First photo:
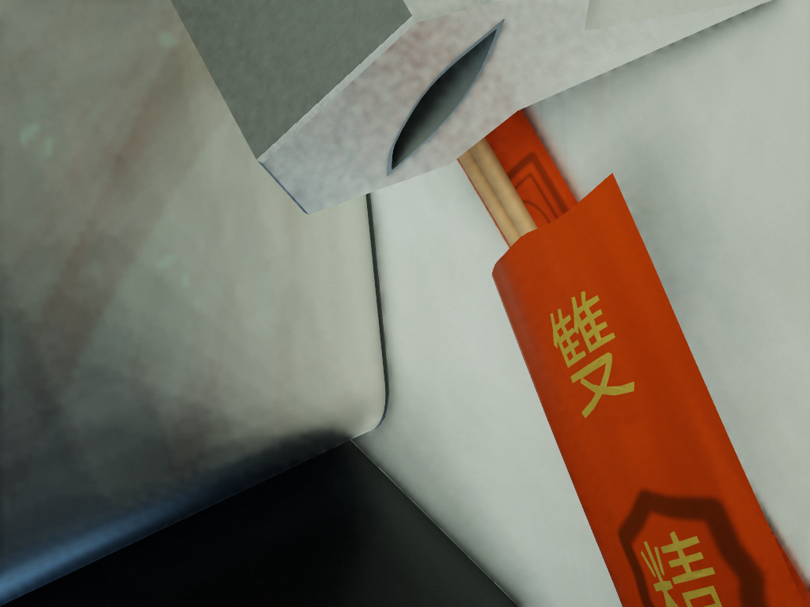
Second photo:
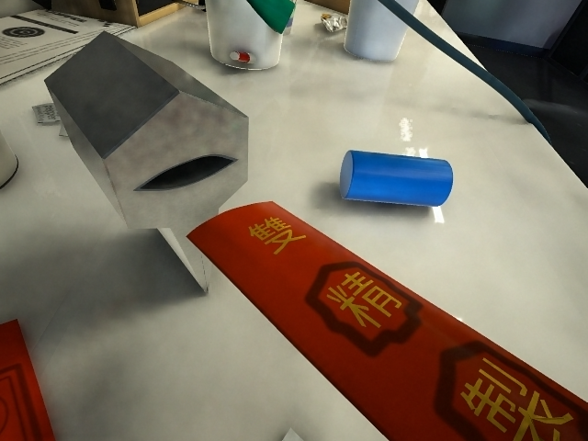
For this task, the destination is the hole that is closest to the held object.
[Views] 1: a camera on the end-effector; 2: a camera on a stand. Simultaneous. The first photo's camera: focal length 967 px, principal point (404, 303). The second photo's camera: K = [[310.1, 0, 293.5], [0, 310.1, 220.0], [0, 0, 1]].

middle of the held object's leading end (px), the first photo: (543, 224)
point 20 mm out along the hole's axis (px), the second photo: (229, 211)
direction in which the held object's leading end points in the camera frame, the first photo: [-0.33, -0.91, 0.27]
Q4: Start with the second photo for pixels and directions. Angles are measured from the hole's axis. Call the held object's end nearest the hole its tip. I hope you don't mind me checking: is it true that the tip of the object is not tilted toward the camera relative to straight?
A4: Yes
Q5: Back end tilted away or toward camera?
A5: toward
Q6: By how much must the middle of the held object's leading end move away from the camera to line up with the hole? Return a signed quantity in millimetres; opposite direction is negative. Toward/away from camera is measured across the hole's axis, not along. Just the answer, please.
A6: -3.8
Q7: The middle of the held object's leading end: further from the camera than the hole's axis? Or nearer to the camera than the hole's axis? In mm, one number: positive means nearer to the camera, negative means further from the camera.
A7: -3.8
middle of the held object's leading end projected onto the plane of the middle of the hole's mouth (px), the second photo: (197, 180)
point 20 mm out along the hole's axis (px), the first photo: (520, 251)
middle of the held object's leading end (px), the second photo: (231, 215)
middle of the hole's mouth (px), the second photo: (191, 172)
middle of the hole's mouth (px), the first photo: (436, 107)
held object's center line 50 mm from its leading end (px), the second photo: (388, 339)
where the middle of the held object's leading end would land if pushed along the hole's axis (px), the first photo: (464, 93)
